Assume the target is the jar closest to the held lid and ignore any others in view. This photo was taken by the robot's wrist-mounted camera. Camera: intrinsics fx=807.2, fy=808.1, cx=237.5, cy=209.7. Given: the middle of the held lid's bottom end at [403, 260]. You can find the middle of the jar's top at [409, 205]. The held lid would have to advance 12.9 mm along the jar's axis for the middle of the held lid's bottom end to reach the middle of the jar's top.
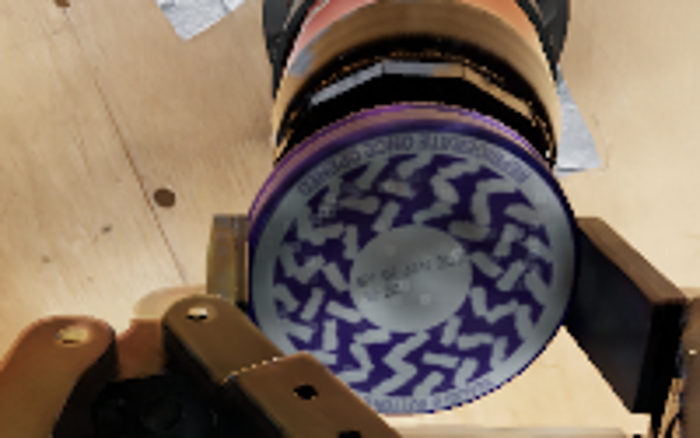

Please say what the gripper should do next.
Tilt the held lid's rear end 11° left and 5° to the far side, pivoting on its leading end. Move the held lid 1.0 mm right and 5.7 mm to the near side. Then guide it straight on.
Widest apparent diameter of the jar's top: 288 px
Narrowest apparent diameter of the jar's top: 244 px
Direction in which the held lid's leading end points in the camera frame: [0.01, -0.42, 0.91]
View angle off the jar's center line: 29°
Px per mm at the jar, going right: 4.8
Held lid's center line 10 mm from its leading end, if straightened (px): [402, 288]
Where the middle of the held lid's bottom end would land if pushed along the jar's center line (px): [404, 228]
